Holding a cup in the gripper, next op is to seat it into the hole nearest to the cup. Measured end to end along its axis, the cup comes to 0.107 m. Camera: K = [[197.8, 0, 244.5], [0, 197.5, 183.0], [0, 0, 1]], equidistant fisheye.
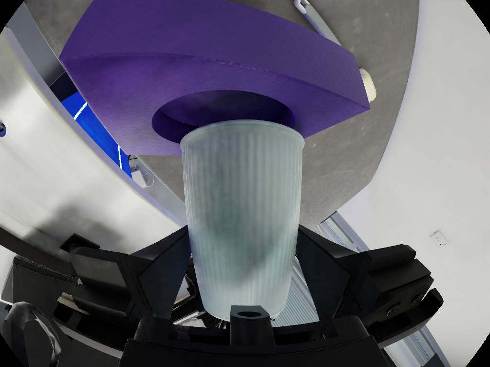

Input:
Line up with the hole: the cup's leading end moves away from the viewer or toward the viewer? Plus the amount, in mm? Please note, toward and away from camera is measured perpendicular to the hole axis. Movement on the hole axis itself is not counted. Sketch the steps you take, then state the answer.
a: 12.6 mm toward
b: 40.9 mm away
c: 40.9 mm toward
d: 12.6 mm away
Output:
Leading end at (241,146), hole at (222,128)
Gap along the axis ≈ 8.3 mm
Pushed straight in, it lands at (241,135)
Its miss has a component of 6.7 px away from the viewer
Scale that way ≈ 0.53 px/mm
Offset = 6.7 / 0.53 = 12.6 mm
Answer: a
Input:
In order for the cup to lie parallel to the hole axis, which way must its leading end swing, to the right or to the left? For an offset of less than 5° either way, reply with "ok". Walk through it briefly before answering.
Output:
Leading end at (241,146)
50 mm back along its center line: (242,221)
If it were straight, that would be at (243,221)
The difference has a component of 1.1 px to the left
At about 1.55 px/mm, that's 1.1 / 1.55 = 0.7 mm
Its tail end leans asin(0.7 / 50) = 1° that way, so its leading end points to the right
Answer: ok
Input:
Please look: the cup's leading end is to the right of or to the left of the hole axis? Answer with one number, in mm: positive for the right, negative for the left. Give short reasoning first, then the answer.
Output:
Leading end at (241,146), hole at (222,128)
Gap along the axis ≈ 8.3 mm
Pushed straight in, it lands at (241,135)
Its miss has a component of 18.4 px to the right
Scale that way ≈ 1.53 px/mm
Offset = 18.4 / 1.53 = 12.0 mm
Answer: 12.0
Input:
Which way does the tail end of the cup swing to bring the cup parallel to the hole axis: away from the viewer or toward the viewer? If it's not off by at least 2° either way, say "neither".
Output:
away
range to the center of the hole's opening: 12.5 cm
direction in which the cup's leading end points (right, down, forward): [-0.02, -0.99, 0.15]
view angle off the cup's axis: 71°
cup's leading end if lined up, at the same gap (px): (222,141)
